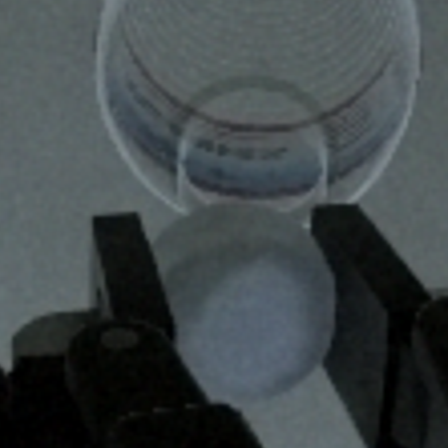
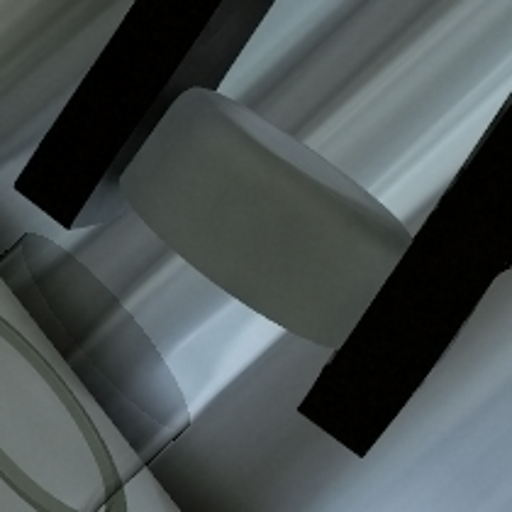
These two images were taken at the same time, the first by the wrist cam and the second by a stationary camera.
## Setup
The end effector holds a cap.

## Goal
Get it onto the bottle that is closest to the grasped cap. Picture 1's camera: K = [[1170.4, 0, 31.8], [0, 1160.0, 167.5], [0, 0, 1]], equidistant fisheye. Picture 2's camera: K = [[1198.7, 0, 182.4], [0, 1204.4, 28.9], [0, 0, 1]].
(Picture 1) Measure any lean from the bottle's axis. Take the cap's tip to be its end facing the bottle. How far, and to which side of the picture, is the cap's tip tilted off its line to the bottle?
13° to the left

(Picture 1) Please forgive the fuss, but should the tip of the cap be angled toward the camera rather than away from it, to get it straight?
Yes

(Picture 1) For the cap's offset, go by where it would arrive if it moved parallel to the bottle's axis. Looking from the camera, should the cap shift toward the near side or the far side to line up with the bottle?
Near side

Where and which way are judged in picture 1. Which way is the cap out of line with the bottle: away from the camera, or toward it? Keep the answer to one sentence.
It is out of line away from the camera.

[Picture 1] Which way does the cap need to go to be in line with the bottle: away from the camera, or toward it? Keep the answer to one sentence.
It needs to go toward the camera.

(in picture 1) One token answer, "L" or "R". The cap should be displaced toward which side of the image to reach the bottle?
R
